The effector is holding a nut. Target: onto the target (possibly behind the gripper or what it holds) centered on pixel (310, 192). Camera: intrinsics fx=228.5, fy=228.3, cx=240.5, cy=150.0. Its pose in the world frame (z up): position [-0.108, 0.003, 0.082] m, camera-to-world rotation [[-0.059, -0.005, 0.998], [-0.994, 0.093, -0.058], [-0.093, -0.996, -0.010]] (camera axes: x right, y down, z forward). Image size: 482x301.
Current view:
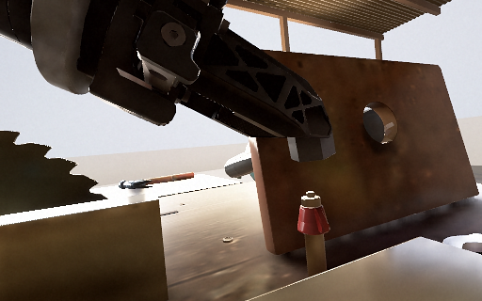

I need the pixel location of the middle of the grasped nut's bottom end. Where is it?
(312, 156)
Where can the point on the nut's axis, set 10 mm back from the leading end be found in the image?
(309, 139)
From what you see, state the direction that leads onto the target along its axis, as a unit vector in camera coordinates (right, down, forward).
[0.09, 1.00, 0.01]
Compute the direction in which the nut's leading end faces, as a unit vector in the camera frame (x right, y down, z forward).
[0.21, 0.96, 0.15]
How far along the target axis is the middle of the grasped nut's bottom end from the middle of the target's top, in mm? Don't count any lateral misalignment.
20.9 mm
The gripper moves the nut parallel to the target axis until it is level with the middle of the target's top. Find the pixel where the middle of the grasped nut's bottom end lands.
(316, 192)
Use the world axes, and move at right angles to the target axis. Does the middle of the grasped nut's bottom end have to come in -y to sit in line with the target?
No
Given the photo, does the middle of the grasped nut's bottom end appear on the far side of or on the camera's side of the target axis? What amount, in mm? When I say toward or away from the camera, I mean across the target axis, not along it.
Can't tell exactly from this view: somewhere between 6.0 mm to the camera's side and 7.0 mm to the far side. I'd look again from closer, or from another side.
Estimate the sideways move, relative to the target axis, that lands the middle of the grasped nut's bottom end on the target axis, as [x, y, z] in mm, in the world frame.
[2.5, 2.5, 0.0]
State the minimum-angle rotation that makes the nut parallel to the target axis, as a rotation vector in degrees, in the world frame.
[8, 8, 0]
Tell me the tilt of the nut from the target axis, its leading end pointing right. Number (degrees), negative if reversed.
+4.5
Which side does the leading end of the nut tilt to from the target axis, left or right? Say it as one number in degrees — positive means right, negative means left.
+4.5
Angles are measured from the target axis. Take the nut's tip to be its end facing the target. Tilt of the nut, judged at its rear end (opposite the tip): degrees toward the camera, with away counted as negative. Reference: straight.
9.9°
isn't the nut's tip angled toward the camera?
no
